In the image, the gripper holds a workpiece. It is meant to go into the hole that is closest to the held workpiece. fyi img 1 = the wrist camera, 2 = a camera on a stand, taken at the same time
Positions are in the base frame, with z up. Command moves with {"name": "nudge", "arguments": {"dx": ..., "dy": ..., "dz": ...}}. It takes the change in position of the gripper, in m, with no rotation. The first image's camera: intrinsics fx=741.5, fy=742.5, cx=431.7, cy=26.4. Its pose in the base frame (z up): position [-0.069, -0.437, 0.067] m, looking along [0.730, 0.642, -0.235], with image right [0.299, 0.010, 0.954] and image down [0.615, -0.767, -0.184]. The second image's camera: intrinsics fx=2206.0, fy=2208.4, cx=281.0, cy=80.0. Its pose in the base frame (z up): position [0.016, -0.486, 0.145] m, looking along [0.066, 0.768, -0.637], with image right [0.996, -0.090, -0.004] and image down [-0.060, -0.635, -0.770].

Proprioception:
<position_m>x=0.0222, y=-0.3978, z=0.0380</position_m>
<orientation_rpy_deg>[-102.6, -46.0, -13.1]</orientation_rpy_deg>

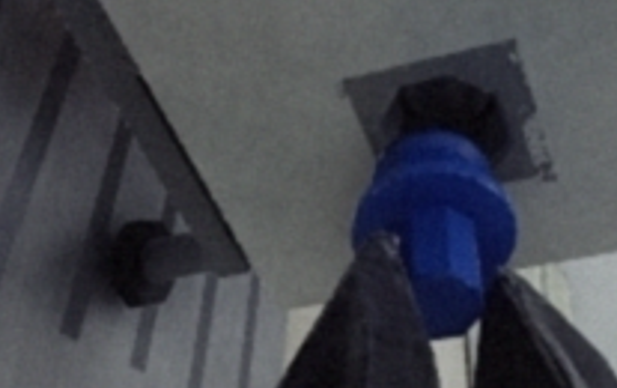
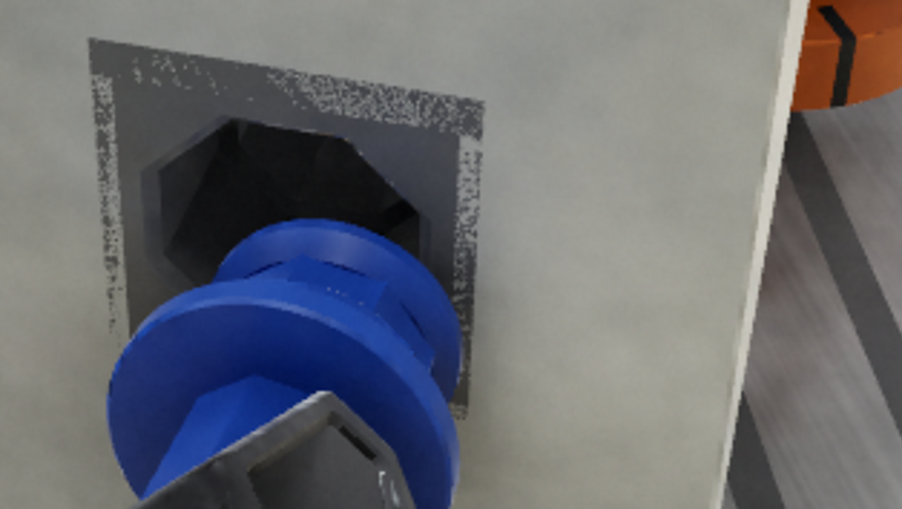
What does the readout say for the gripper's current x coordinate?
0.0222
